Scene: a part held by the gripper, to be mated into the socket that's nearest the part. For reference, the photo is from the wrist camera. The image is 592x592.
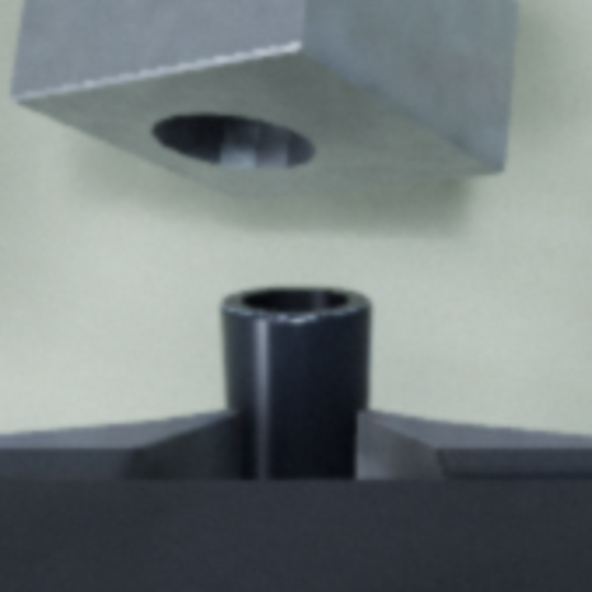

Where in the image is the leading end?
(295, 300)

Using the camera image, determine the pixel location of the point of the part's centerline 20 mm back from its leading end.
(298, 460)

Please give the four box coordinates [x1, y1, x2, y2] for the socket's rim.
[152, 113, 315, 168]

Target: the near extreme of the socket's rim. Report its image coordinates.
(235, 115)

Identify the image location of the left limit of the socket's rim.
(150, 131)

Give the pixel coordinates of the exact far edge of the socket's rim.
(234, 167)

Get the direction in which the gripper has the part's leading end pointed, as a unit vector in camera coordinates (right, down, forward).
[0.00, -0.97, -0.25]

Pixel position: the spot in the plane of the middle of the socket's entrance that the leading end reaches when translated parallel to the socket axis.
(310, 163)

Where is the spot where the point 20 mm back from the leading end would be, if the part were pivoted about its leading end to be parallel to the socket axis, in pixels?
(277, 467)

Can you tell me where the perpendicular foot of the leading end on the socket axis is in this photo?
(217, 283)

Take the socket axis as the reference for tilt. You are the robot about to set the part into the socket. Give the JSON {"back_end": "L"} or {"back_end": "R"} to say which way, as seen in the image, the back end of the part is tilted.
{"back_end": "R"}

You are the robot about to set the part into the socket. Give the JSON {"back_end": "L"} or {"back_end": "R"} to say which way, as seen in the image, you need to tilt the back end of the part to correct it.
{"back_end": "L"}

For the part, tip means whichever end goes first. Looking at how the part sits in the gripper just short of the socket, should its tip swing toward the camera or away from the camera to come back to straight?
Its tip should swing 23° away from the camera.

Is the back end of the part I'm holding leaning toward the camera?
No.

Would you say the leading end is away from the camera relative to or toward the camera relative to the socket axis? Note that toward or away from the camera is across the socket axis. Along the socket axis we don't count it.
Away

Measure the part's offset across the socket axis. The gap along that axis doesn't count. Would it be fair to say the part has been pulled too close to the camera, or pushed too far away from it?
pushed

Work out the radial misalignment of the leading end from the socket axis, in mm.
10.1 mm
